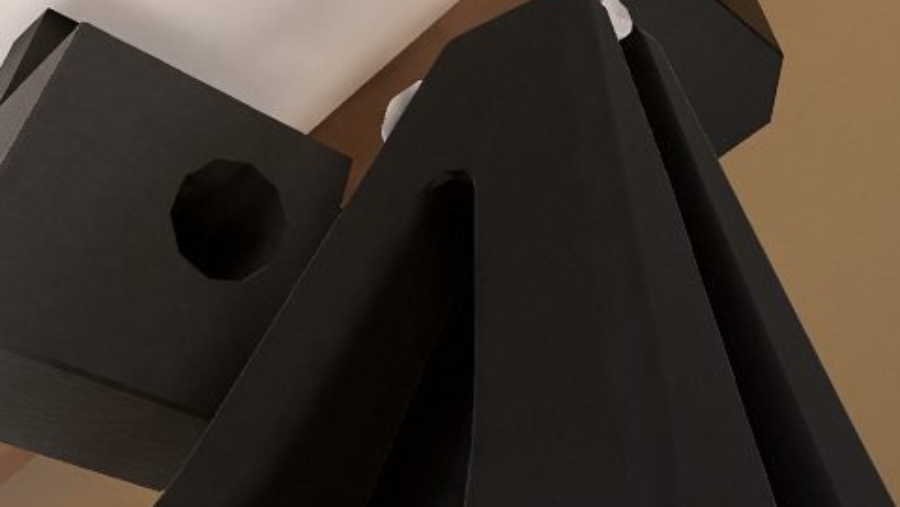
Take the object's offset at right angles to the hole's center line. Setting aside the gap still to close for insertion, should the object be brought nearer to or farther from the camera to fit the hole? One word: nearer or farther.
nearer
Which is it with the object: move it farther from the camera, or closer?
Move it closer to the camera, 7.3 mm.
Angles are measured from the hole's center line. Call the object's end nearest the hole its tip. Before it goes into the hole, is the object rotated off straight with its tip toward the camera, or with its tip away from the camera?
It's rotated with its tip away from the camera.
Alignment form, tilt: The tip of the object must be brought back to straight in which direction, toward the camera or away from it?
The tip must be brought back 2° toward the camera.
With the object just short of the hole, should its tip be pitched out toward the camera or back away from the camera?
Out toward the camera
